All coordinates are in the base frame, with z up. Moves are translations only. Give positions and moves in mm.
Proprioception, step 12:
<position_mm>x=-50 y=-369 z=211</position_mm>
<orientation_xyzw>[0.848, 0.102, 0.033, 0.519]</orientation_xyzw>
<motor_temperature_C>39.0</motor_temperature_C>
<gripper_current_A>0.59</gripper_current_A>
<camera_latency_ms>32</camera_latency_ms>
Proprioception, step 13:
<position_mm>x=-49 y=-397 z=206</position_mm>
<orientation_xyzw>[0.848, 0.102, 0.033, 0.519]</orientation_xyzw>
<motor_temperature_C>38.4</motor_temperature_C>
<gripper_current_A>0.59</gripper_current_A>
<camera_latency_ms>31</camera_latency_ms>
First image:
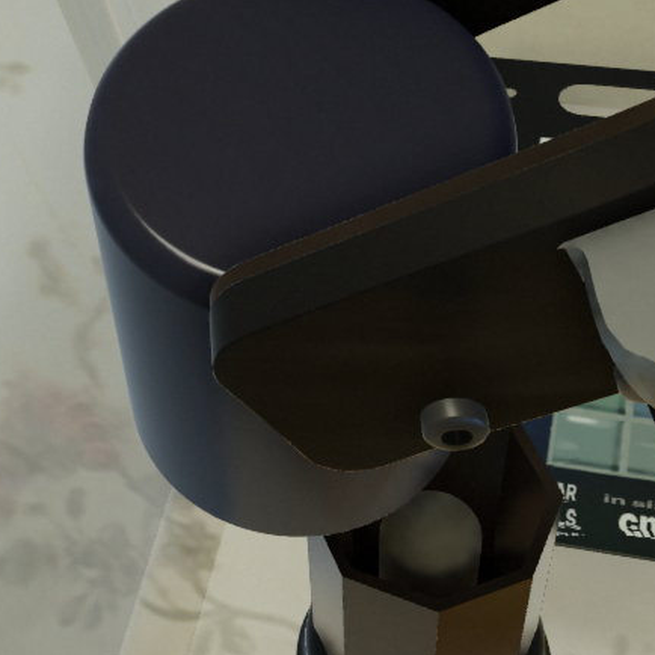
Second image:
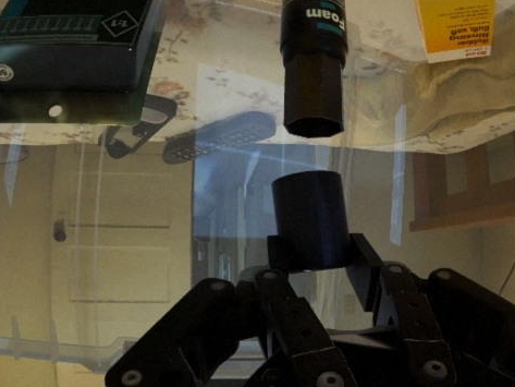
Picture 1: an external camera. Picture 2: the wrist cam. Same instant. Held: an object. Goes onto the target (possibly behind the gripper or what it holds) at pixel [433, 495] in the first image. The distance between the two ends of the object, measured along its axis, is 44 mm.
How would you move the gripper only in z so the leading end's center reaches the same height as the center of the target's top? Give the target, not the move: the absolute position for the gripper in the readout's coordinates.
x=-49 y=-397 z=184
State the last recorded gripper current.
0.59 A
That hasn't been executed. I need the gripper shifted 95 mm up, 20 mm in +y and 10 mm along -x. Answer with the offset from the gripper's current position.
x=-10 y=20 z=95
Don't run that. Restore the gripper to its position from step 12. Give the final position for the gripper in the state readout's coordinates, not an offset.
x=-50 y=-369 z=211
